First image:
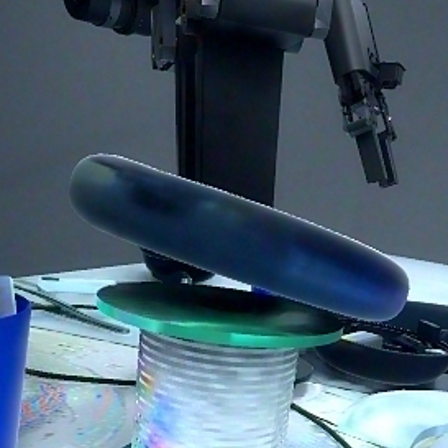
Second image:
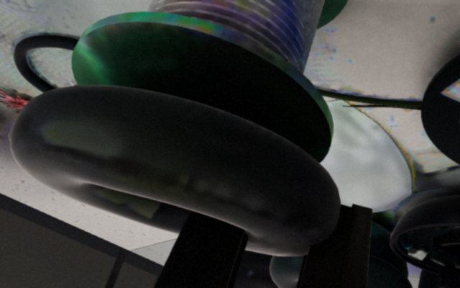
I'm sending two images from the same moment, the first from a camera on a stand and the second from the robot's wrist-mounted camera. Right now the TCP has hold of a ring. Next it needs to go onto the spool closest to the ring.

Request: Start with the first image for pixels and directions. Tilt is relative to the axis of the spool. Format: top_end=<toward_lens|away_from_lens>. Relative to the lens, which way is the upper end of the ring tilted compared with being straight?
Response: top_end=away_from_lens

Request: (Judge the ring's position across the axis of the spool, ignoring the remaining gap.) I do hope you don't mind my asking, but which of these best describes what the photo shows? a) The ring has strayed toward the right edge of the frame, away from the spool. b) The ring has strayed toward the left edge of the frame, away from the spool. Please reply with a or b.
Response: a

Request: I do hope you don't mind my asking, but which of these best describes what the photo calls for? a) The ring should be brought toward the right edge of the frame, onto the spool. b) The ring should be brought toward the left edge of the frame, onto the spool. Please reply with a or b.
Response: b

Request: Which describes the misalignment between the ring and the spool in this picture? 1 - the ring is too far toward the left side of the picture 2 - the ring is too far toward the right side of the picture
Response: 2

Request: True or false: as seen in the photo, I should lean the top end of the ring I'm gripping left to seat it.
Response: True

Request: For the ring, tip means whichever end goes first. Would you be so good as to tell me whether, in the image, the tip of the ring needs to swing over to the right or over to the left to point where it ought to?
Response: It needs to swing 11° over to the right.
